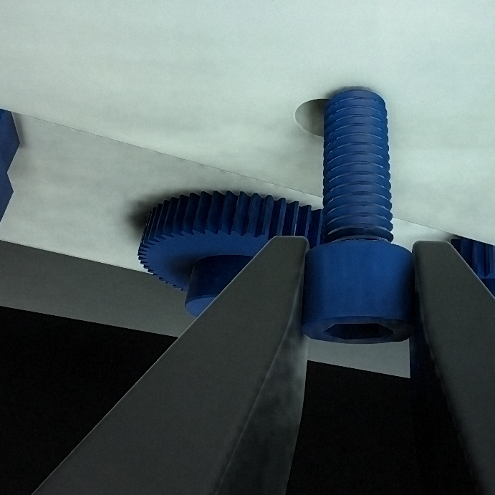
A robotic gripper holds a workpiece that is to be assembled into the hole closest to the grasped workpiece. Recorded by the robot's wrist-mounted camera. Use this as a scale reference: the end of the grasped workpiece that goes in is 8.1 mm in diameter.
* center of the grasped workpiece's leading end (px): (355, 108)
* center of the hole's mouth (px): (328, 119)
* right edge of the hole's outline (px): (361, 123)
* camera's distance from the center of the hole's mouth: 7.8 cm
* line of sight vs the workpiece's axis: 55 deg
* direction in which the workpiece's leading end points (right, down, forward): [0.02, -0.88, 0.48]
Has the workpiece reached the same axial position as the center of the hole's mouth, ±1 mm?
yes
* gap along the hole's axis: 1.0 mm
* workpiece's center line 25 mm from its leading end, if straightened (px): (336, 297)
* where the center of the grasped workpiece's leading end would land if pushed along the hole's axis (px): (355, 102)
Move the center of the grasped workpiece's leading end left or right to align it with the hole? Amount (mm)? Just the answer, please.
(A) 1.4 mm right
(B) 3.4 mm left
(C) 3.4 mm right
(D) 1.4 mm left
B
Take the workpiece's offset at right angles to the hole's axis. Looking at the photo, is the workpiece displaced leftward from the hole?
No
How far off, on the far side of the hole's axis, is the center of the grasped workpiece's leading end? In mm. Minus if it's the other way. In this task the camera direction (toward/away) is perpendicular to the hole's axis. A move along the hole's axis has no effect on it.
-4.6
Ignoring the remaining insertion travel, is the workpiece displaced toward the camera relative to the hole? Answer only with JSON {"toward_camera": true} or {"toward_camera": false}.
{"toward_camera": true}
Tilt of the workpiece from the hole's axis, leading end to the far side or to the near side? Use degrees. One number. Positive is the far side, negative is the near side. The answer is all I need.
-1
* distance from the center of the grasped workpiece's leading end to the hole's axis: 5.7 mm
